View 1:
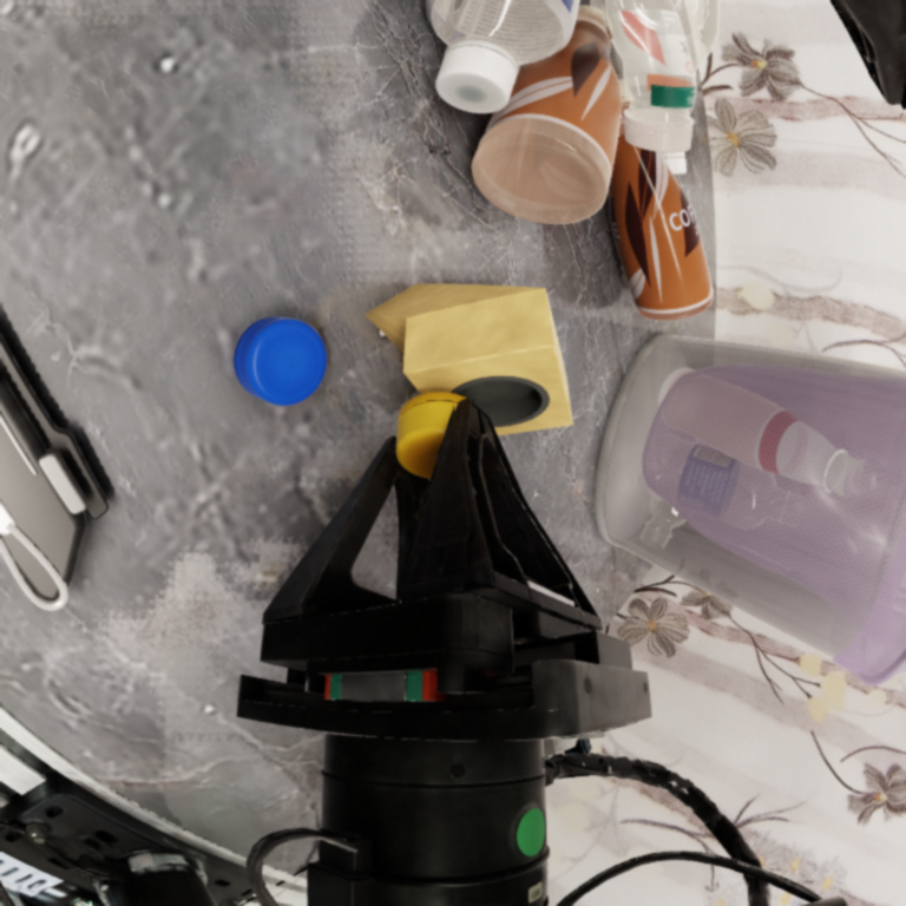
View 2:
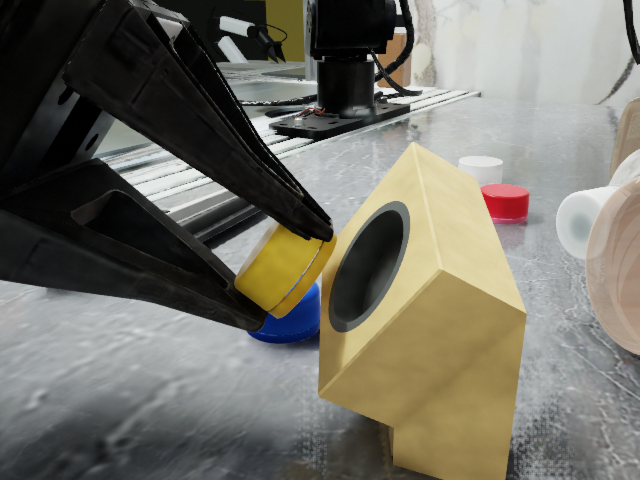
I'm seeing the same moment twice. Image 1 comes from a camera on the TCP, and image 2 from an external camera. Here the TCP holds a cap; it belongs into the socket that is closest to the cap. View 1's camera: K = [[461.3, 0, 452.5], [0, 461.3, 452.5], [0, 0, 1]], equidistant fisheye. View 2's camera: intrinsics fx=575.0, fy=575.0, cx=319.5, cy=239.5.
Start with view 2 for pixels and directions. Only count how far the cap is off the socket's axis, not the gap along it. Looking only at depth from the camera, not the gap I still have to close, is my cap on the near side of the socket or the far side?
It's on the far side.
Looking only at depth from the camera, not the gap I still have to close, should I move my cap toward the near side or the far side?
Toward the near side.
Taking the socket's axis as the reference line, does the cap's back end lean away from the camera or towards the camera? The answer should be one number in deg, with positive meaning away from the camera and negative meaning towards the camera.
7
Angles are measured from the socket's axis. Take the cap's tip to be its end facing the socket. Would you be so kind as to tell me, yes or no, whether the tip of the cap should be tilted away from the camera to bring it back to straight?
Yes
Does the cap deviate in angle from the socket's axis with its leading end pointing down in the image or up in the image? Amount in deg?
10° down
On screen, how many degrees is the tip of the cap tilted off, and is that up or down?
10°, down
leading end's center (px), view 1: (440, 420)
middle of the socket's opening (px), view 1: (497, 404)
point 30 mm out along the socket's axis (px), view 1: (501, 480)
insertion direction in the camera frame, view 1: [0.00, -0.92, 0.39]
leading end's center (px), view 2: (306, 276)
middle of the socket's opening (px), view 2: (366, 265)
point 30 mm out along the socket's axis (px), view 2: (268, 216)
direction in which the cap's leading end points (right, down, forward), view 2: [0.80, 0.58, 0.16]
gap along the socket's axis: 8 mm
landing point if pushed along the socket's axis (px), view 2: (329, 287)
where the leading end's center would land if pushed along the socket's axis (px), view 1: (440, 400)
